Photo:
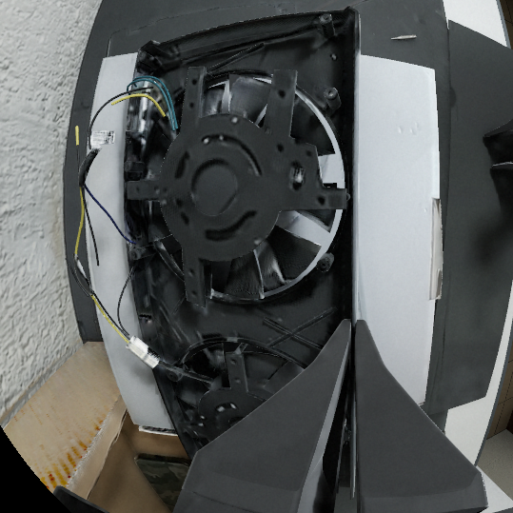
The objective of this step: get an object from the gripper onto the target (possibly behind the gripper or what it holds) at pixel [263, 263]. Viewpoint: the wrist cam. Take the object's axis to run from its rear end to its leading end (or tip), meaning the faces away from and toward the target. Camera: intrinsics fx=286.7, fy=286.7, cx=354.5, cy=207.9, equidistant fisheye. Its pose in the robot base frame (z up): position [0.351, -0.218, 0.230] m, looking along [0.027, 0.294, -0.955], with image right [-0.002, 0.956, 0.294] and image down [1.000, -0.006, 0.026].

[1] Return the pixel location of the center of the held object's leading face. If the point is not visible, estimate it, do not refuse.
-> (236, 313)
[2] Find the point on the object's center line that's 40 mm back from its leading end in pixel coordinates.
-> (186, 360)
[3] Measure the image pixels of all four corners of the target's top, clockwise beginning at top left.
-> (102, 55), (439, 69), (428, 405), (133, 427)
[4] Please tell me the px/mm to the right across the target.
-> 2.0
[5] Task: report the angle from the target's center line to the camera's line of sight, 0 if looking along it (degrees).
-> 12 degrees
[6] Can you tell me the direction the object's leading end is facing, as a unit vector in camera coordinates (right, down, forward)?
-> [0.05, -0.06, 1.00]
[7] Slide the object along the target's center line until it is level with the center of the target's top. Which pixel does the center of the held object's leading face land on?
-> (240, 296)
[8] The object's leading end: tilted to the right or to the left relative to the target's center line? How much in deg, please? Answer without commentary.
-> Right, 19 degrees
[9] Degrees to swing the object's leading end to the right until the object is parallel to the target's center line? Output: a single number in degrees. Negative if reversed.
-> -19
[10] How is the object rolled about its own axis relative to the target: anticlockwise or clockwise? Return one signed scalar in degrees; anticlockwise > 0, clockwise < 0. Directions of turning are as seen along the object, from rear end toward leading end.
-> 0
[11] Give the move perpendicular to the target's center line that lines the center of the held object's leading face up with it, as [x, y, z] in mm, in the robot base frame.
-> [-16.6, 12.5, 0.0]
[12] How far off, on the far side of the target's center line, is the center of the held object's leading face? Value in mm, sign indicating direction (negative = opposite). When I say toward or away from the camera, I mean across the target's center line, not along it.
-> 19.2
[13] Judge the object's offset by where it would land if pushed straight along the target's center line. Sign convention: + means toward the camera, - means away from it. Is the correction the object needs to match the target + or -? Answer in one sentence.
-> The correction is +.
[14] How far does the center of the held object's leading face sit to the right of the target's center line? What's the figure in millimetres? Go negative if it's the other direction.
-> -8.0
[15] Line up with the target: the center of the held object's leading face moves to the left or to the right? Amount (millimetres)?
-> Right, 8.0 mm
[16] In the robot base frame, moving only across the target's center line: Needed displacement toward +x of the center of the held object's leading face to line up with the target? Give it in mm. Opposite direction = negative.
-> -16.6
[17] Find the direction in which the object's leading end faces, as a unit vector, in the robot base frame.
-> [-0.04, 0.34, -0.94]
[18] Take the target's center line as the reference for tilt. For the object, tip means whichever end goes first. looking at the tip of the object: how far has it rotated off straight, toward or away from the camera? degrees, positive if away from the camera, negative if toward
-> -7°
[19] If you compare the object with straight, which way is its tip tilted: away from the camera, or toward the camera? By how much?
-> Toward the camera, 7 degrees
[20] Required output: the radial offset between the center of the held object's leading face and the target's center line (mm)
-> 20.8 mm
